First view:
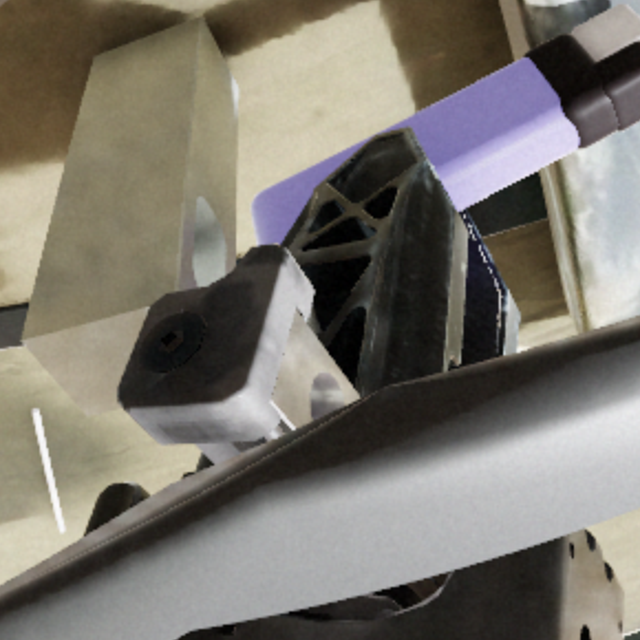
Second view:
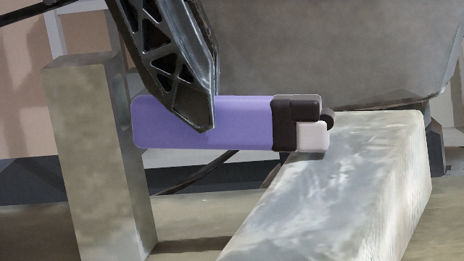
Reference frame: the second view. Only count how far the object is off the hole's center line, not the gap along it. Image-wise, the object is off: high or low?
Low
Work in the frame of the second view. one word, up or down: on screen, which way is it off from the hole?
down
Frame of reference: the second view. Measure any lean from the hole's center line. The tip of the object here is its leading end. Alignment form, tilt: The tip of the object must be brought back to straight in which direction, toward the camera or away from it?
The tip must be brought back 7° away from the camera.
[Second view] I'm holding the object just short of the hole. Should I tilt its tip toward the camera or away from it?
Away from the camera.
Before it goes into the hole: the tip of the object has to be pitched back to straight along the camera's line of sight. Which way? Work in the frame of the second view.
Away from the lens
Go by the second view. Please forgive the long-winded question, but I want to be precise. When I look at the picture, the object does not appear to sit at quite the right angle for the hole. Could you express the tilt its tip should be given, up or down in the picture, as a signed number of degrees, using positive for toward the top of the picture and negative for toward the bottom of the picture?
-5°
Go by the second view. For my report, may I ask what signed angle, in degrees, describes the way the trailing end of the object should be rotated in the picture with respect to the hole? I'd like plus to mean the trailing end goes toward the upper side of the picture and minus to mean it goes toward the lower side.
+5°
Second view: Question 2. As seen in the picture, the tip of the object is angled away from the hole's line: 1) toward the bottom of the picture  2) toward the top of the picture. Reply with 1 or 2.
2
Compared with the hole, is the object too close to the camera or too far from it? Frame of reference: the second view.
Too close
